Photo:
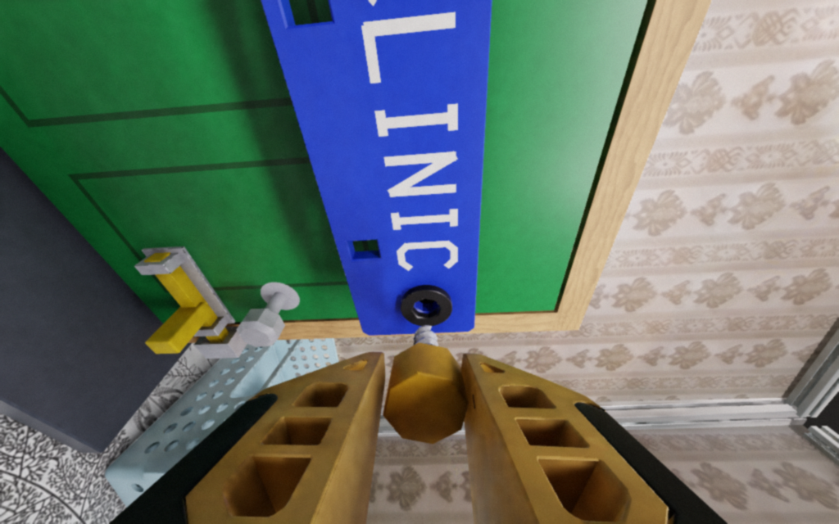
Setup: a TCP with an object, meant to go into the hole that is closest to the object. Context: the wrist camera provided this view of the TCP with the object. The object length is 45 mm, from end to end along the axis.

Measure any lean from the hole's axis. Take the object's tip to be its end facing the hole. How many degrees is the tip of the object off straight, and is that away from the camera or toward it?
22°, away from the camera
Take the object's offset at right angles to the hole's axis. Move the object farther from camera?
No
